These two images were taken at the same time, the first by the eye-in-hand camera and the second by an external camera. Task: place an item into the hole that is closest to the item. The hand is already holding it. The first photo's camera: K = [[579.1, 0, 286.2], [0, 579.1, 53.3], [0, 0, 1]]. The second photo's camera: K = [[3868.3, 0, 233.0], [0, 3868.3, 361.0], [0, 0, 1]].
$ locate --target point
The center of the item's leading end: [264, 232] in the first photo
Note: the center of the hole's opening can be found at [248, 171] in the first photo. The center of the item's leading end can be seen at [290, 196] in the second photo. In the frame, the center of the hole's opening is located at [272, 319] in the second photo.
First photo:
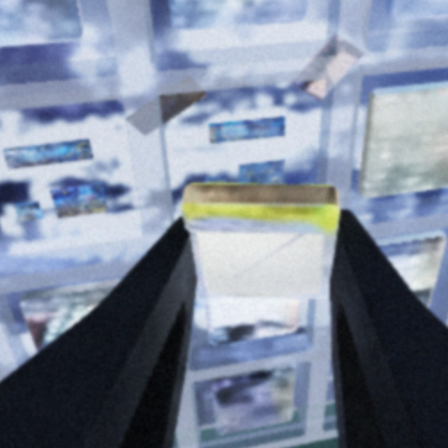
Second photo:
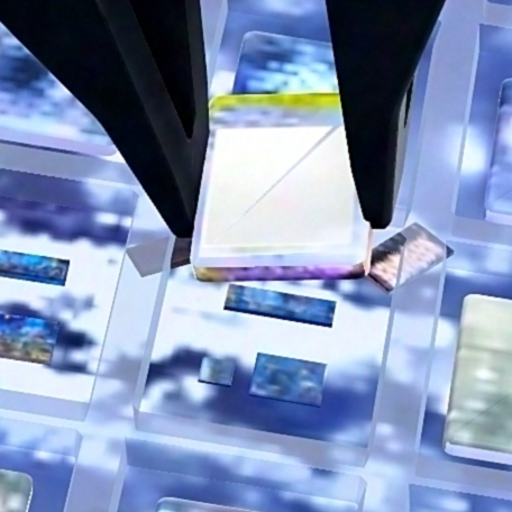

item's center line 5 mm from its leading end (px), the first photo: [263, 257]
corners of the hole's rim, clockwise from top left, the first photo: [154, 95], [335, 78], [322, 231], [173, 252]
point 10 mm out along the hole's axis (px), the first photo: [255, 205]
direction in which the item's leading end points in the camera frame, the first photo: [0.02, -0.67, 0.74]
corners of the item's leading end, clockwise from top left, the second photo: [213, 113], [384, 109], [369, 282], [193, 285]
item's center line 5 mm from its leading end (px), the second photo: [285, 176]
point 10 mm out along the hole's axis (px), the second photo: [278, 273]
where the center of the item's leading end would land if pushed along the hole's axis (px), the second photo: [277, 296]
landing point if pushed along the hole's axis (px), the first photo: [248, 154]

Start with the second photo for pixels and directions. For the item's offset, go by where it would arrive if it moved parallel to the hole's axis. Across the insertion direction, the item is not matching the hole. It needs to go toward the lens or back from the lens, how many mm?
Toward the lens, 5.0 mm.

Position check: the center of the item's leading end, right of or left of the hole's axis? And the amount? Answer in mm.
0.2 mm right

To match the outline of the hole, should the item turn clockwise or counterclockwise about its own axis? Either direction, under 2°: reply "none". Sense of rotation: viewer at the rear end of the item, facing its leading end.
clockwise

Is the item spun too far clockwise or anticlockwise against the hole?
anticlockwise

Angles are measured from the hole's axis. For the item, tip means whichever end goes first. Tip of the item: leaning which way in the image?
Right

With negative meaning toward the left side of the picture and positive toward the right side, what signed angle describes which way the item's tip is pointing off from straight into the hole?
+13°

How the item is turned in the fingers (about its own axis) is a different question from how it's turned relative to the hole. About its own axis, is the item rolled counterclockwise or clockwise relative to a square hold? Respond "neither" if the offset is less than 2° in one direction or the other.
counterclockwise

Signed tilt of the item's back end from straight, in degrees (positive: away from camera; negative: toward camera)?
-9°

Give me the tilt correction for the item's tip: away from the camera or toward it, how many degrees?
Toward the camera, 9°
